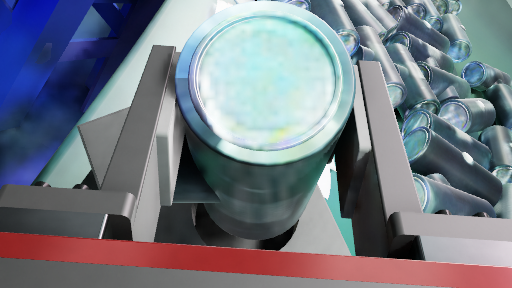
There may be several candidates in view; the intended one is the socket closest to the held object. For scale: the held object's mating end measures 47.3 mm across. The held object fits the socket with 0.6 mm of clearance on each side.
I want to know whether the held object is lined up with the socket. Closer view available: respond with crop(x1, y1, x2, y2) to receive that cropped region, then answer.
crop(80, 8, 360, 288)
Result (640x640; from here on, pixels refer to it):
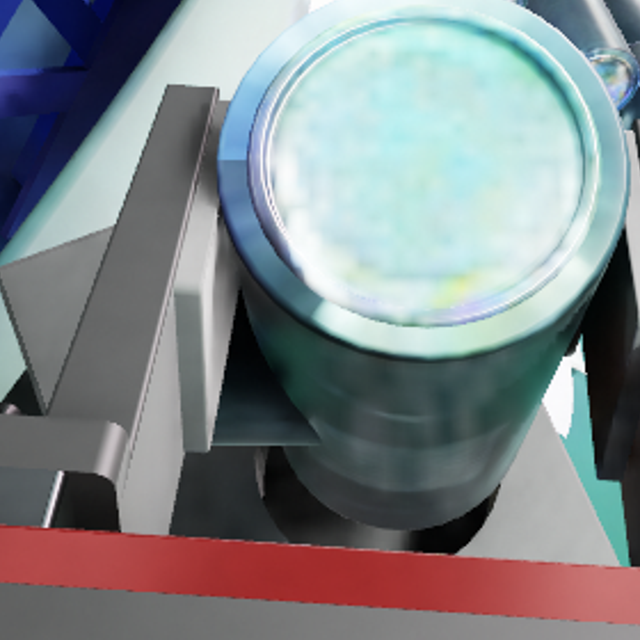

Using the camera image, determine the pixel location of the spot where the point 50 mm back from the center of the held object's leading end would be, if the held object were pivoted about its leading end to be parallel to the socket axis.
[412, 324]

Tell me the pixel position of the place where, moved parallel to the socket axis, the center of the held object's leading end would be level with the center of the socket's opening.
[399, 419]

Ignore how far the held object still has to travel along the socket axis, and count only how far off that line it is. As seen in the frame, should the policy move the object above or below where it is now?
Below

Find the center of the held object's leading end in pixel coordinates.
[400, 408]

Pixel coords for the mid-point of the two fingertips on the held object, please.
[418, 196]

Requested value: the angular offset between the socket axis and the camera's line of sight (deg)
13 degrees

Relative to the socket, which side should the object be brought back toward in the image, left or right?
Left

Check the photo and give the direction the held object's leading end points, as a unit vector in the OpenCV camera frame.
[-0.03, 0.33, 0.94]

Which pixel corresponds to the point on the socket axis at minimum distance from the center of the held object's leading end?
[380, 443]

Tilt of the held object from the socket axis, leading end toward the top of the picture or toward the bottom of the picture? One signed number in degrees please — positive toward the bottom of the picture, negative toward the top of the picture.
0

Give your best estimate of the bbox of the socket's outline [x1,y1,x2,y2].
[255, 336, 503, 579]

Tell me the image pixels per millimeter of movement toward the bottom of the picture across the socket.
5.0

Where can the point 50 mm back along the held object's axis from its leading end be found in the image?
[408, 325]

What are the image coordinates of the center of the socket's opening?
[379, 454]

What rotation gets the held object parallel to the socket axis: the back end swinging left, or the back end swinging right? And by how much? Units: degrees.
Right, 1 degree

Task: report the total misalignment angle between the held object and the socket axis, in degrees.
1 degree
